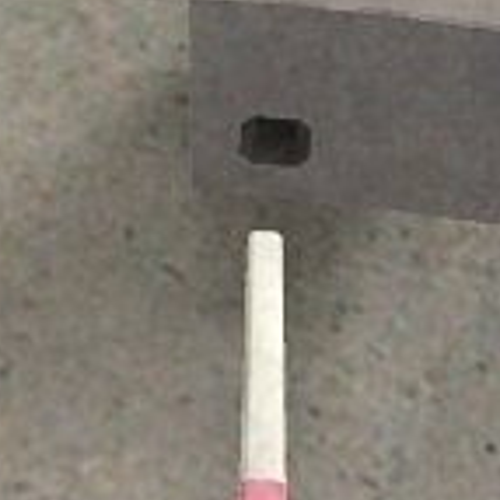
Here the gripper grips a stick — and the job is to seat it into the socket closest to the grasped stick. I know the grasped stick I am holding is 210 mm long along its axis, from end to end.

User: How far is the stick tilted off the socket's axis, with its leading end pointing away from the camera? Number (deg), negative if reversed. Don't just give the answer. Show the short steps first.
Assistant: Leading end at (264, 237)
30 mm back along its center line: (263, 420)
If it were straight, that would be at (248, 418)
The difference has a component of 1.6 px farther from the camera
At about 3.91 px/mm, that's 1.6 / 3.91 = 0.4 mm
Its tail end leans asin(0.4 / 30) = 1° that way, so its leading end points closer to the camera
Answer: -1
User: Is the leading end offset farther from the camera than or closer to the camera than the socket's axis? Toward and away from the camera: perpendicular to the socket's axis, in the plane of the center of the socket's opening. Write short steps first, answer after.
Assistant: Leading end at (264, 237), socket at (274, 141)
Gap along the axis ≈ 24.1 mm
Pushed straight in, it lands at (274, 117)
Its miss has a component of 24.7 px closer to the camera
Scale that way ≈ 4.39 px/mm
Offset = 24.7 / 4.39 = 5.6 mm
Answer: Closer
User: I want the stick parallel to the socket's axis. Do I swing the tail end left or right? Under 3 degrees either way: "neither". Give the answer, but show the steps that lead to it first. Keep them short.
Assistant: Leading end at (264, 237)
30 mm back along its center line: (263, 420)
If it were straight, that would be at (248, 418)
The difference has a component of 14.9 px right
At about 7.8 px/mm, that's 14.9 / 7.8 = 1.9 mm
Its tail end leans asin(1.9 / 30) = 4° that way, so its leading end points left
Answer: Left
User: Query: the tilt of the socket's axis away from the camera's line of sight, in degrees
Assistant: 47
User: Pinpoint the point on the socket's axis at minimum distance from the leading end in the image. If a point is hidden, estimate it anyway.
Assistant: (265, 261)
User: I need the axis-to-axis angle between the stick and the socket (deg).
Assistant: 4
